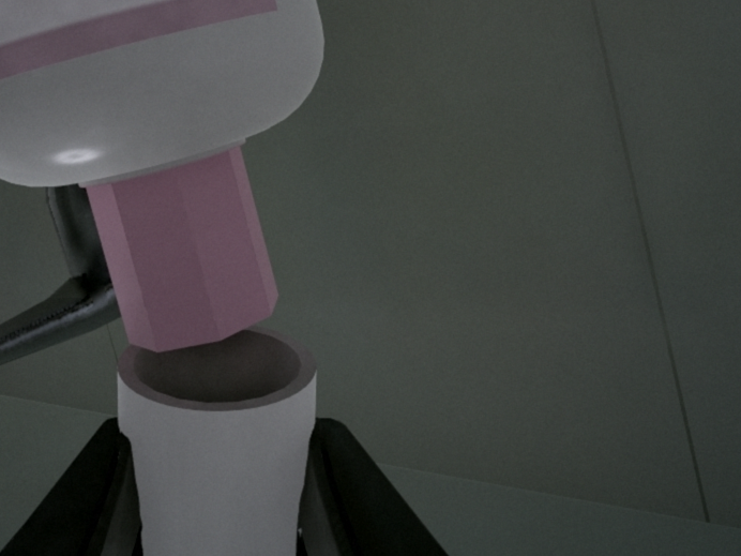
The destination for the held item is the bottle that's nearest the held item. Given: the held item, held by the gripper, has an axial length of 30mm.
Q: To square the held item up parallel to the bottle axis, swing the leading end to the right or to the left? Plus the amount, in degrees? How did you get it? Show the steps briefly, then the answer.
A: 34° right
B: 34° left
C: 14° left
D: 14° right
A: Leading end at (217, 361)
20 mm back along its center line: (216, 513)
If it were straight, that would be at (259, 516)
The difference has a component of 41.2 px to the left
At about 8.22 px/mm, that's 41.2 / 8.22 = 5.0 mm
Its tail end leans asin(5.0 / 20) = 14° that way, so its leading end points to the right
Answer: C
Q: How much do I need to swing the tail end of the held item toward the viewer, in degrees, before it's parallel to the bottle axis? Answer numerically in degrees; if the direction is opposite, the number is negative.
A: 7
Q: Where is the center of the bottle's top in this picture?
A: (205, 319)
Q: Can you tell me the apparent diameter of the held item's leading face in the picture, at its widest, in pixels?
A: 199 px
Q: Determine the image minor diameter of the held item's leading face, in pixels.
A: 89 px
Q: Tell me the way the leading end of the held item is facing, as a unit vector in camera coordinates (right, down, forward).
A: [0.01, -0.99, -0.17]
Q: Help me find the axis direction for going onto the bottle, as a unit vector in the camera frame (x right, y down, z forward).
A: [-0.25, -0.96, -0.08]
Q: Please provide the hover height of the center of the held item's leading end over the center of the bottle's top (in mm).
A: 5.2 mm
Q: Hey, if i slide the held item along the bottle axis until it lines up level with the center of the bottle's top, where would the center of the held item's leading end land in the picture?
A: (205, 319)
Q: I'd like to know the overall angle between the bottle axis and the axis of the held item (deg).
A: 16°
